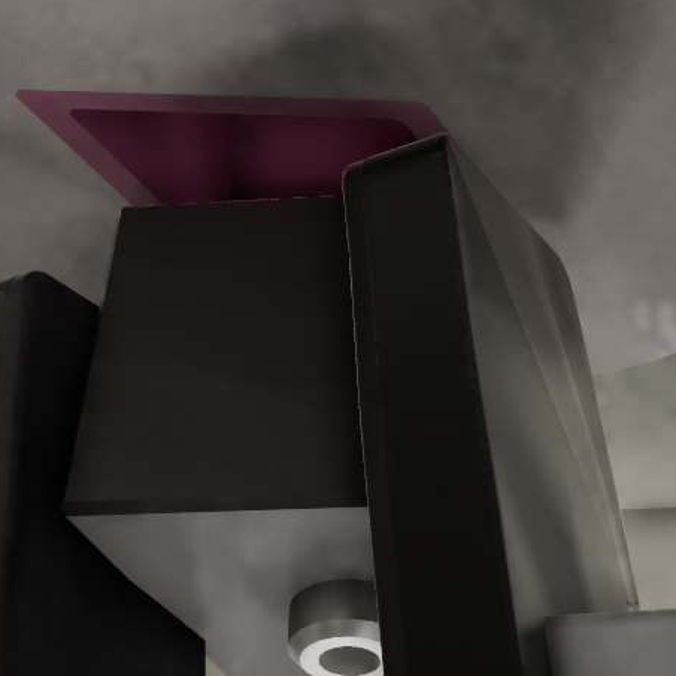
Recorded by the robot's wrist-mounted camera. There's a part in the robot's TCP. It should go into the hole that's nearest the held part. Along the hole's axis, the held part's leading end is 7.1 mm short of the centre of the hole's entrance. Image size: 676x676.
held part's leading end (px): (349, 284)
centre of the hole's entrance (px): (306, 191)
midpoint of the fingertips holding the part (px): (256, 274)
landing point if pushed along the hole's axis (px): (358, 205)
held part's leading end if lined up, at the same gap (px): (295, 270)
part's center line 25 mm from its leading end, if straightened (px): (313, 628)

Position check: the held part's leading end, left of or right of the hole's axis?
right

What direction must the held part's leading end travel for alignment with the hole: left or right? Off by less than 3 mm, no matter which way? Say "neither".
left

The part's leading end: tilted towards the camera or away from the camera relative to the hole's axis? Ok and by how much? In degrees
away, 14.1°

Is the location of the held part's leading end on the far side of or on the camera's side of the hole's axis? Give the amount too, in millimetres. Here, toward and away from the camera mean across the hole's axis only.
far side, 1.2 mm

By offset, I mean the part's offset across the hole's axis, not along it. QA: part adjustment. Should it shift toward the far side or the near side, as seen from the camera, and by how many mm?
Near side, 1.2 mm

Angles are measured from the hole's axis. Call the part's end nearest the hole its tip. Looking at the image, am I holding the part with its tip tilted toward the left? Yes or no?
Yes

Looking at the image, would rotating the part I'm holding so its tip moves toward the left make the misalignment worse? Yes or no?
Yes
